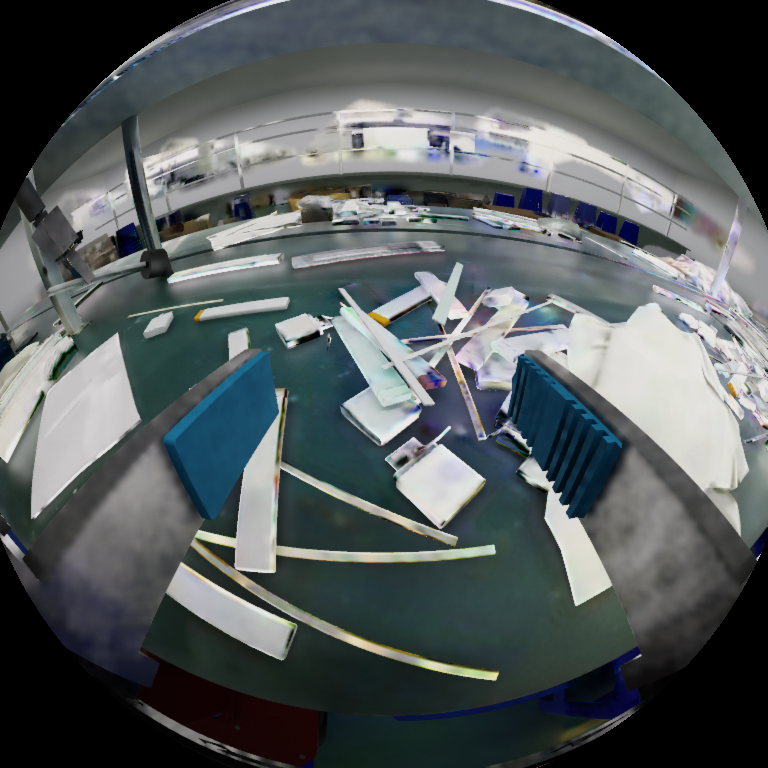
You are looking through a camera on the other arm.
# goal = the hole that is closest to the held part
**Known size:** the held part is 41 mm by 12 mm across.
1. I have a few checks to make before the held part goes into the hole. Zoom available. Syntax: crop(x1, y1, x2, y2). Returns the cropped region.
crop(70, 200, 170, 300)
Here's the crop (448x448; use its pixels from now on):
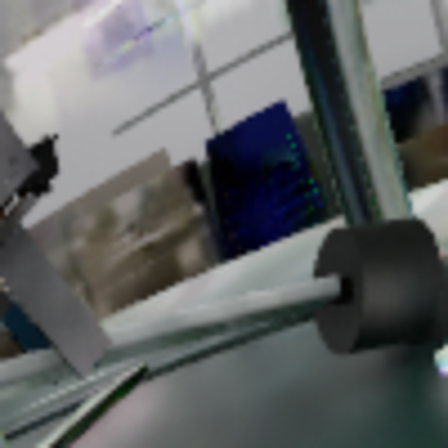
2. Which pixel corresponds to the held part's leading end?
[323, 293]
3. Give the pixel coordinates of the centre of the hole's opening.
[336, 292]
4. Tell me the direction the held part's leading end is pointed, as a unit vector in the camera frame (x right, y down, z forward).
[0.26, -0.42, 0.87]
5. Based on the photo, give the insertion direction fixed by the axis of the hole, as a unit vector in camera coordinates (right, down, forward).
[0.31, -0.39, 0.87]
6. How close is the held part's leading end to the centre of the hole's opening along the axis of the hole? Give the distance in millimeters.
Can't tell exactly at this size: about 0 to 69 mm. A closer look would settle it.
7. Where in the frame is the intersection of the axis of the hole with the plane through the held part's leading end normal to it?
[325, 294]
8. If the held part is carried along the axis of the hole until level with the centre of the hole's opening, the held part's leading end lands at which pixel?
[334, 291]
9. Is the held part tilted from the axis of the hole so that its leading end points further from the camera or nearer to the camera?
Further
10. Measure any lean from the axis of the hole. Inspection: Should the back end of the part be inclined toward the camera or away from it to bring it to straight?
The back end should be inclined 3° away from the camera.
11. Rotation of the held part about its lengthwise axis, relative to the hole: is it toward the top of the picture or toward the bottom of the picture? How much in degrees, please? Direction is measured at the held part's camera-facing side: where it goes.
Can't tell exactly from this view: probably between 22° up and 6° down. I'd look again from closer, or from another side.
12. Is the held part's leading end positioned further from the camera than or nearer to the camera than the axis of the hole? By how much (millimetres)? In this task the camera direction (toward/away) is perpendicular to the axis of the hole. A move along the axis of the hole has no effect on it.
Hard to tell from this view: probably between 11.0 mm nearer and 14.0 mm further. A closer look or another angle would help.
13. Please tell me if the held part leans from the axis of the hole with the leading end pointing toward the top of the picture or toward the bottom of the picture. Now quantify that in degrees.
Up, 1°
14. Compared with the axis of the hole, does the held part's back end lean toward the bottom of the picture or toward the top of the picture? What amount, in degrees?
Down, 1°
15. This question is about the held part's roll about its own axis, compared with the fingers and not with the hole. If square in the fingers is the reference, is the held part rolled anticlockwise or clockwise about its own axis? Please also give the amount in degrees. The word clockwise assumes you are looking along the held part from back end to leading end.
Unclear from this view: somewhere between 5° anticlockwise and 33° anticlockwise. I'd look again from closer, or from another side.
